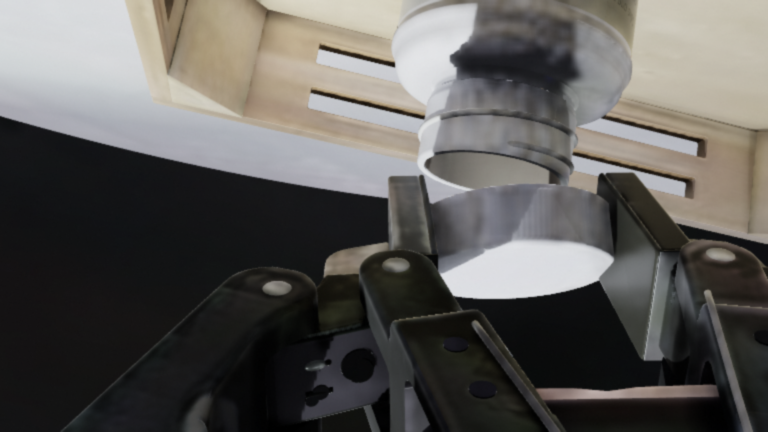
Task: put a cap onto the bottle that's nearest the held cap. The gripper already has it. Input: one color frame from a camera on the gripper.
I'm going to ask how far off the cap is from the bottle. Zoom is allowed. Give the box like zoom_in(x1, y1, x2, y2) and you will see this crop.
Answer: zoom_in(300, 0, 730, 430)
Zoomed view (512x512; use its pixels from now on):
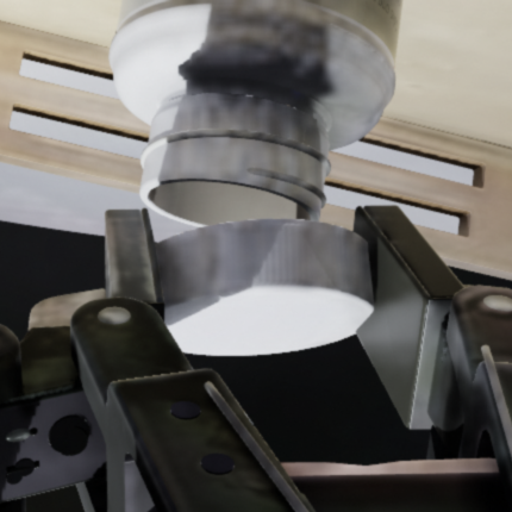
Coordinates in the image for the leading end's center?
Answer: (250,262)
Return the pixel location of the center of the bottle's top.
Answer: (227,209)
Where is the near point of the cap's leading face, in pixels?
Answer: (256,218)
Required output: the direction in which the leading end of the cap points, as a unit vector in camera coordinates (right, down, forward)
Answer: [-0.03, -0.94, 0.35]
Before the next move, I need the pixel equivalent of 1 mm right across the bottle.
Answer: 5.2
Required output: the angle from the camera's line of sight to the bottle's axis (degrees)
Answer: 73
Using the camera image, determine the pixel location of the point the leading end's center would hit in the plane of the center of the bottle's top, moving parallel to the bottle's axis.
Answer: (262,185)
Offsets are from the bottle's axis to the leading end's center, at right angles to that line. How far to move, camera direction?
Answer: 17 mm away from the camera.
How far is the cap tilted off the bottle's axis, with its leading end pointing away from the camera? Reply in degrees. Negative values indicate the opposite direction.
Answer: 7
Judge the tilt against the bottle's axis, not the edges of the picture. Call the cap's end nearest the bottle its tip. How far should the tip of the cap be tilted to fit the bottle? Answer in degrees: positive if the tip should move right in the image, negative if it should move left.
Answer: +12°
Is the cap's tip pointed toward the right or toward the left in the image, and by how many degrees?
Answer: Toward the left, 12°
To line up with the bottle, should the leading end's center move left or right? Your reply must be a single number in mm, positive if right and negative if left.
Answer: -6
